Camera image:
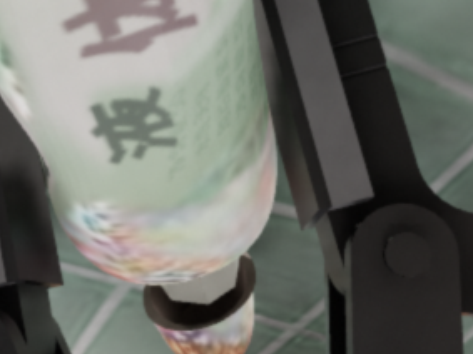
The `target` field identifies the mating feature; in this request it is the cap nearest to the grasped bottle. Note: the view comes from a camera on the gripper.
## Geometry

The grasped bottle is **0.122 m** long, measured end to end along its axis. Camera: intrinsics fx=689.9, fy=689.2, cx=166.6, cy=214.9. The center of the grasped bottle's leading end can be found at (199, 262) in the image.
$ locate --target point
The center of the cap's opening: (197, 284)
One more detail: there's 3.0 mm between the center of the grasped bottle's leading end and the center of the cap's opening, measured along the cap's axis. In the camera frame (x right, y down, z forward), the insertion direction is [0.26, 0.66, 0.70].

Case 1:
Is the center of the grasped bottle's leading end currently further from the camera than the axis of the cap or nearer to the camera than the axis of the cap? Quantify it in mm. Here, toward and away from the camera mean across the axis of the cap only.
Further, 2 mm
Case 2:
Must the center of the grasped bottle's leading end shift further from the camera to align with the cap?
No
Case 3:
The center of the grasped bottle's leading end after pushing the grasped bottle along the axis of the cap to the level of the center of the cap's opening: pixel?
(202, 272)
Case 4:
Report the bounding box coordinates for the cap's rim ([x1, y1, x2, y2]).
[150, 246, 246, 325]
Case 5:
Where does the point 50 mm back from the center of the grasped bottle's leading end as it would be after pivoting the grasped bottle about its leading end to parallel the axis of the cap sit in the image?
(117, 47)
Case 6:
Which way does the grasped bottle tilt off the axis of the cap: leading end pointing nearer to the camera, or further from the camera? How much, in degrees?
Further, 9°
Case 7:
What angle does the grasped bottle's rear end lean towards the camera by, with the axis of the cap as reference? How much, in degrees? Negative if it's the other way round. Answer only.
9
